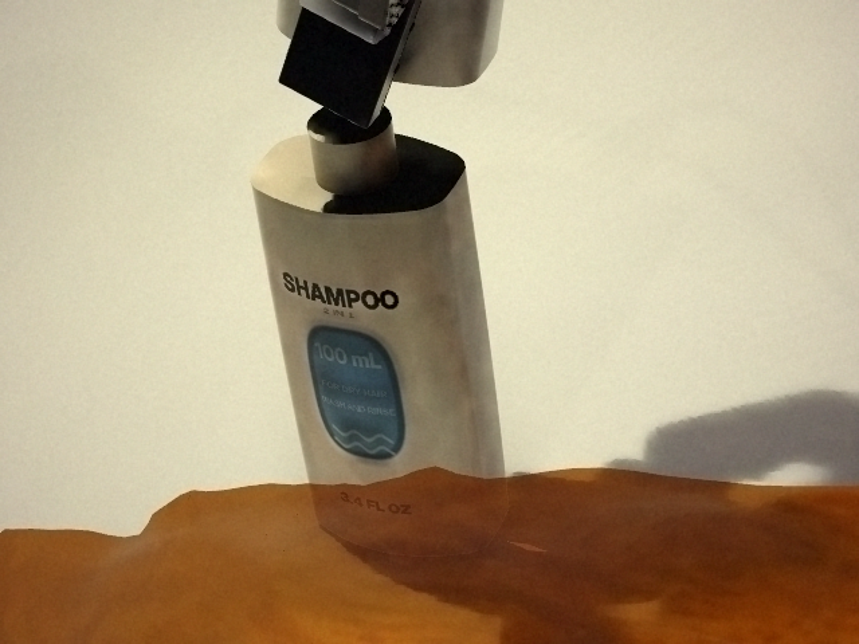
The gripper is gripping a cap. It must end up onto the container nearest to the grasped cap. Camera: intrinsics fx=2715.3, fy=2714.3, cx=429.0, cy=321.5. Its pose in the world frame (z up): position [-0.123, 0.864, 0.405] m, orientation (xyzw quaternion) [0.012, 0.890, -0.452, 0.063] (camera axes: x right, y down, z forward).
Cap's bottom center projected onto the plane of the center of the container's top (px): (397, 106)
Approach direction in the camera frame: [0.12, 0.80, 0.58]
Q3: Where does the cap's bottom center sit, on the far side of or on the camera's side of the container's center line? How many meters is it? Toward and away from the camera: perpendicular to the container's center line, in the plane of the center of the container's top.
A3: Far side, 0.003 m
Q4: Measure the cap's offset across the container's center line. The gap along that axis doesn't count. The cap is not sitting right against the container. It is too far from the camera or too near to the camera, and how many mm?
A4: Too far from the camera, by 3 mm.
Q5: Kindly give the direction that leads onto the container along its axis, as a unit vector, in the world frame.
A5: [0.00, 0.00, -1.00]
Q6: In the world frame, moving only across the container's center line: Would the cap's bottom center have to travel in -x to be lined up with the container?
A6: No
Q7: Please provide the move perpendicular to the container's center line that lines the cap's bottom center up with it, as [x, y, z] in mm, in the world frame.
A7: [10.1, 4.3, 0.0]
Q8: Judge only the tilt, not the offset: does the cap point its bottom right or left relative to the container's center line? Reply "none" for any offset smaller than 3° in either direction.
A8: Left
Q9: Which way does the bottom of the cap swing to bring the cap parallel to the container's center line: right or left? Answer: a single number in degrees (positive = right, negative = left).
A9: 11.8
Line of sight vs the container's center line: 58.7°
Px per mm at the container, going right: 4.8
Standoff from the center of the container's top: 0.018 m
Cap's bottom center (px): (386, 33)
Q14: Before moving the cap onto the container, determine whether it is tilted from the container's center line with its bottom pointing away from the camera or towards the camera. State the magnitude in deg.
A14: Away, 6.7°
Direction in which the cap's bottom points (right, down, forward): [-0.09, 0.75, 0.66]
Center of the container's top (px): (348, 121)
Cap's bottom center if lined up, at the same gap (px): (336, 48)
